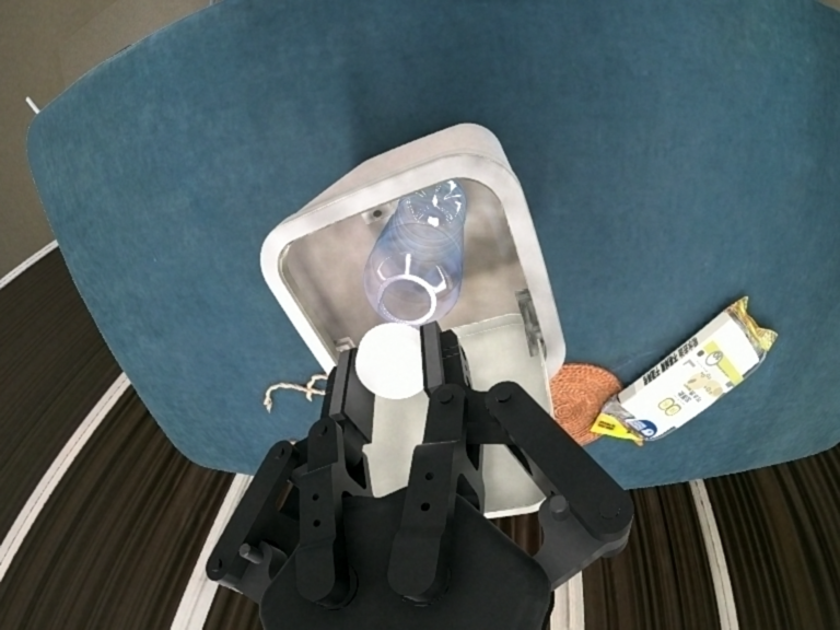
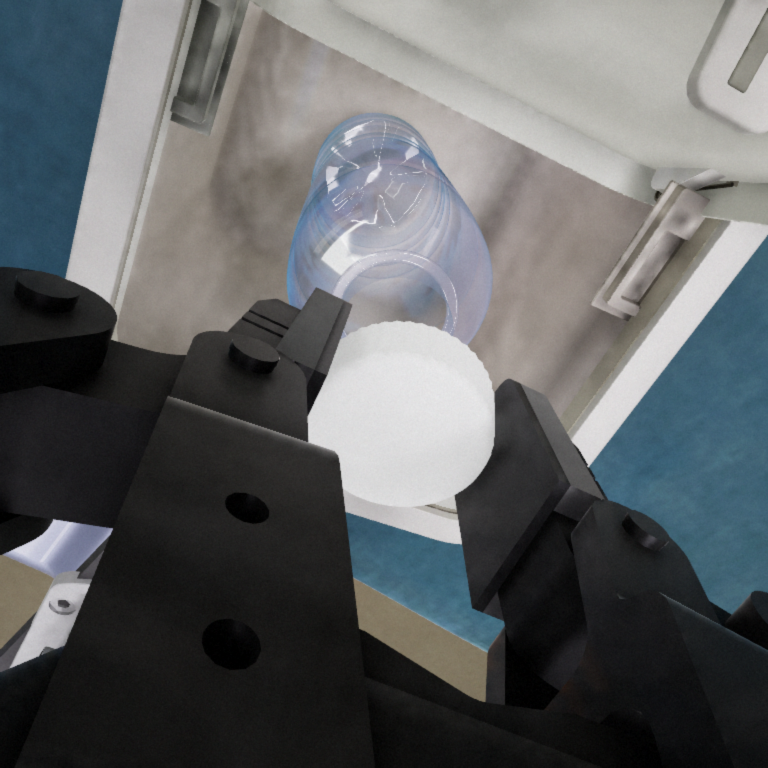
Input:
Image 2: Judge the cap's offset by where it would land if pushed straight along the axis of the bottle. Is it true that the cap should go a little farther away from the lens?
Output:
Yes
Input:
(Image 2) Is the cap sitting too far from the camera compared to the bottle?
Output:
No
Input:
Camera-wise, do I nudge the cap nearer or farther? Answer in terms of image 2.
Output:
farther
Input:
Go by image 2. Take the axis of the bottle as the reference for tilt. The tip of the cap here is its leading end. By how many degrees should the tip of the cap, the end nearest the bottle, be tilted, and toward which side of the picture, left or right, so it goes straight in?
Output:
9° to the left
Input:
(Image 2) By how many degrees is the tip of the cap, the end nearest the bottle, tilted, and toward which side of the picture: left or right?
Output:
9° to the right
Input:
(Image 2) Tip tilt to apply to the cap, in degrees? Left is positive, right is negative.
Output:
+9°
